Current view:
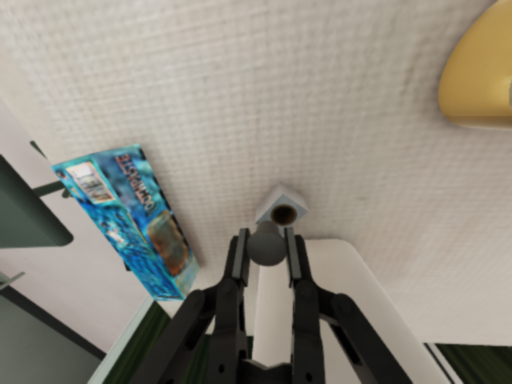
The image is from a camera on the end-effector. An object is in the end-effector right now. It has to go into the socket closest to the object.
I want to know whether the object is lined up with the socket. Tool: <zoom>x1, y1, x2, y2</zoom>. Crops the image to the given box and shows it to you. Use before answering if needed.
<zoom>210, 160, 310, 260</zoom>
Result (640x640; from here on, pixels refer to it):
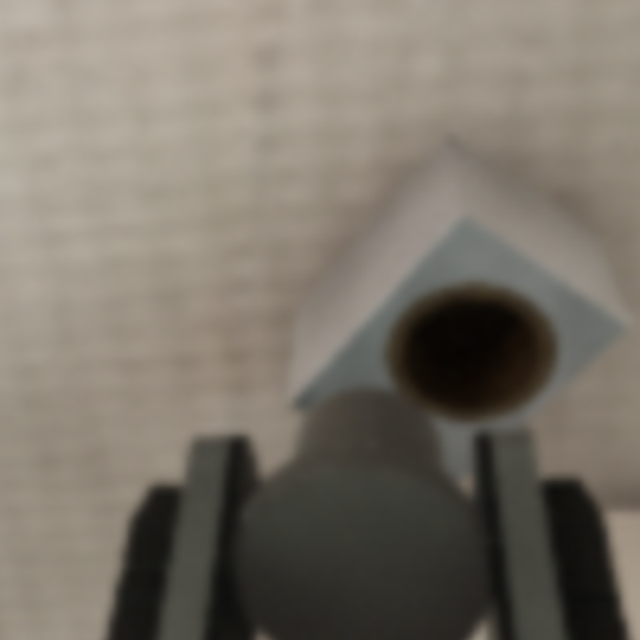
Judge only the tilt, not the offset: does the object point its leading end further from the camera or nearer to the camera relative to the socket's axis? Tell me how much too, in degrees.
Further, 9°
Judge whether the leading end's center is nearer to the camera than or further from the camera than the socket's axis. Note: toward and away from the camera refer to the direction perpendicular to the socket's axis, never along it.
Nearer
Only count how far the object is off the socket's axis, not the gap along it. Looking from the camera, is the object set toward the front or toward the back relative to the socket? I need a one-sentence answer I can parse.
It is set toward the front.
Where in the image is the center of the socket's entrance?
[470, 355]
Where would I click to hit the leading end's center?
[368, 448]
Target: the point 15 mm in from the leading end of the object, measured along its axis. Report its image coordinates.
[365, 514]
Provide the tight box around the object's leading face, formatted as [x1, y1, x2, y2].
[294, 382, 443, 511]
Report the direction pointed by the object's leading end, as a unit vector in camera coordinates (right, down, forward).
[0.10, -0.32, 0.94]
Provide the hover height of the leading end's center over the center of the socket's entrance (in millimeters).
27.2 mm
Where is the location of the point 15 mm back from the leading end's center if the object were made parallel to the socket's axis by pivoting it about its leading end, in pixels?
[367, 528]
